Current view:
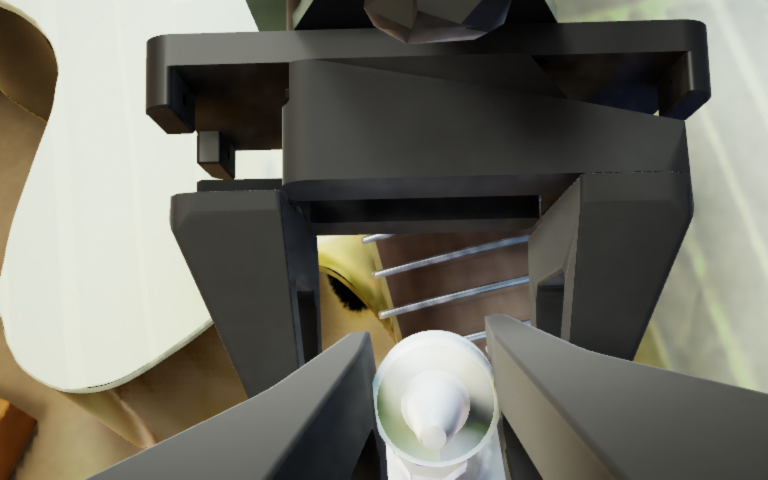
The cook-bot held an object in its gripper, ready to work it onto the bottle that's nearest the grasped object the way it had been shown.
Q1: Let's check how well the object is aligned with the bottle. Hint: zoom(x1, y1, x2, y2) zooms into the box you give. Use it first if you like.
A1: zoom(210, 60, 630, 480)
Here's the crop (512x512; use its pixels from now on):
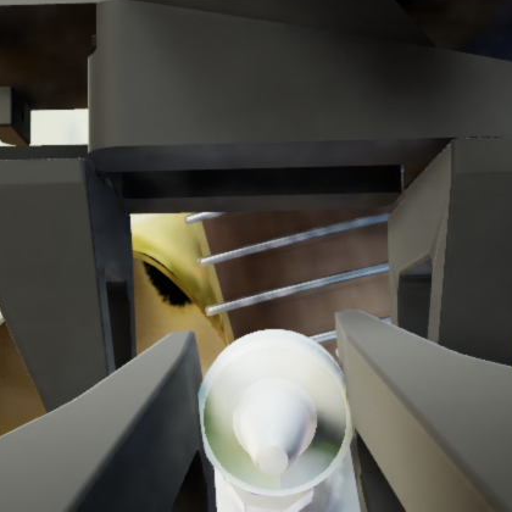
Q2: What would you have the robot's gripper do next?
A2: Tilt the object's top 23 degrees toward the top of the picture, pivoting on its leading end. Move the object 2.4 mm toward the bottom of the picture. Then push it straight on.
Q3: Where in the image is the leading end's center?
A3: (275, 403)
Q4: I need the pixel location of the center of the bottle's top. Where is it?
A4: (271, 460)
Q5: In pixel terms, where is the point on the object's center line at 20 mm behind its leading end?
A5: (274, 431)
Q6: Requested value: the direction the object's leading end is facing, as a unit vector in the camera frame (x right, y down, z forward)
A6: [0.06, 0.04, 1.00]
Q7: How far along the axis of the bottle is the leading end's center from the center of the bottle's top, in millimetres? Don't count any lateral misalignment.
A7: Can't tell exactly when looking along the axis: about 7 to 22 mm. A side view would help.
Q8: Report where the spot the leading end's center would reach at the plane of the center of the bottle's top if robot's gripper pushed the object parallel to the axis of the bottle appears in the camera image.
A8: (273, 441)
